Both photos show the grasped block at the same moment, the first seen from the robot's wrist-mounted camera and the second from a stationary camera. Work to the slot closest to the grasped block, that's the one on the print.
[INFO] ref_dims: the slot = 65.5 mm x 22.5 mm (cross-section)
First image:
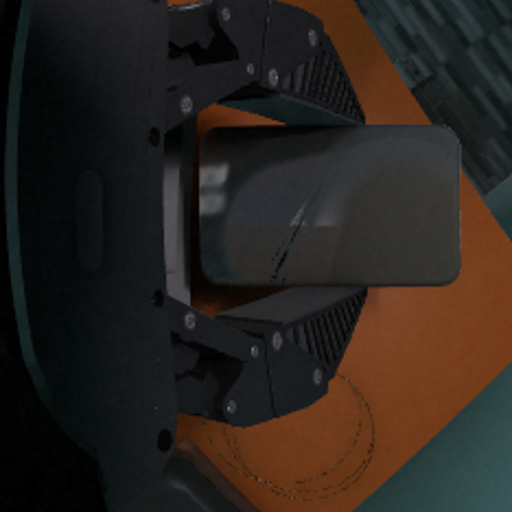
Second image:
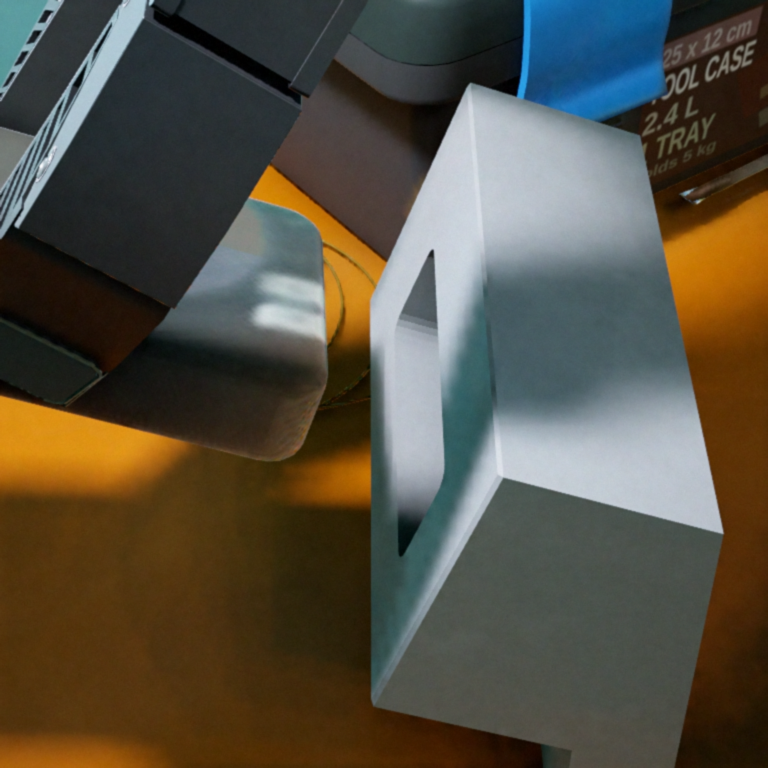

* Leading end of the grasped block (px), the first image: x=205, y=205
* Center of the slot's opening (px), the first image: x=166, y=193
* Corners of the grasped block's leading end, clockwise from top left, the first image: x=198, y=134, x=215, y=139, x=215, y=271, x=199, y=276
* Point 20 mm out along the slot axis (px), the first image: x=206, y=193
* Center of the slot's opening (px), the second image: x=417, y=394
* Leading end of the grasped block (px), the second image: x=313, y=337
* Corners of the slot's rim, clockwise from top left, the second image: x=433, y=242, x=445, y=478, x=398, y=565, x=394, y=326
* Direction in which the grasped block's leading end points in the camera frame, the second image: [0.94, 0.25, 0.23]
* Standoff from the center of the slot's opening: 21.1 mm
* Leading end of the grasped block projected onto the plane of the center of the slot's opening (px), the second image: x=421, y=366
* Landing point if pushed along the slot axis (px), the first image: x=162, y=205
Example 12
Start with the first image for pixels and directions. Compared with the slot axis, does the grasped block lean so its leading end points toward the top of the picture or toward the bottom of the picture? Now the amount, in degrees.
0°
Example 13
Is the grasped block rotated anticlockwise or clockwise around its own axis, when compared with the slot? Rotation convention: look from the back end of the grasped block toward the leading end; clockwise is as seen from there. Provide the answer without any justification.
Anticlockwise
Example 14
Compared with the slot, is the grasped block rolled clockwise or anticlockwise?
Anticlockwise
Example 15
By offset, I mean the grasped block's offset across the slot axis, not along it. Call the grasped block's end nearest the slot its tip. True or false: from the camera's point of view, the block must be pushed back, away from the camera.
True
